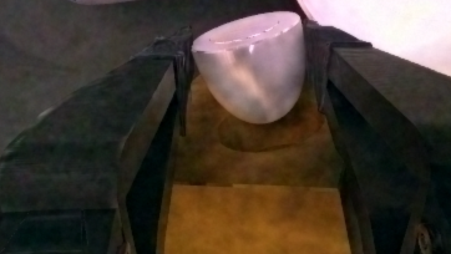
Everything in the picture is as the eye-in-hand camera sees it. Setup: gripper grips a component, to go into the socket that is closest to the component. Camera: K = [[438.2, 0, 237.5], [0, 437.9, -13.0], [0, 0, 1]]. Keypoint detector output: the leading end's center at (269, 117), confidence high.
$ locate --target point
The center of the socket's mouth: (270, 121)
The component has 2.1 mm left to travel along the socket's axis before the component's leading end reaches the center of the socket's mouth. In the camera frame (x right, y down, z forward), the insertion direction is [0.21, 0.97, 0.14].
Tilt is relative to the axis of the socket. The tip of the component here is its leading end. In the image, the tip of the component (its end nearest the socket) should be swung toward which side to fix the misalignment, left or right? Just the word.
left
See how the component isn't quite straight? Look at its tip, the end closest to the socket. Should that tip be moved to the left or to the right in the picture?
Left
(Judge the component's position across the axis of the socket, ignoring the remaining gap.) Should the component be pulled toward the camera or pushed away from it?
pushed
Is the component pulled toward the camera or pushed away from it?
pulled
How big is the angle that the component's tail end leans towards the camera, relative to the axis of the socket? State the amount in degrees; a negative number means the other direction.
0
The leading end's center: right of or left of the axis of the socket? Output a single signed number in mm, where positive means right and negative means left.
0.0
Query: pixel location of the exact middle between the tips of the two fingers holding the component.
(247, 31)
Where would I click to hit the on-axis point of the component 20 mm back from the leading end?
(253, 61)
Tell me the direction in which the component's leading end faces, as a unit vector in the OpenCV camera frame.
[0.27, 0.95, 0.14]
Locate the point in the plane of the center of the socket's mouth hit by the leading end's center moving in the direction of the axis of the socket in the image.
(271, 123)
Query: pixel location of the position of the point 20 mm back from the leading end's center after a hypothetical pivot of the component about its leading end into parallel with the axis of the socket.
(257, 60)
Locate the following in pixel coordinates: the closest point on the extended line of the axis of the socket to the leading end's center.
(269, 115)
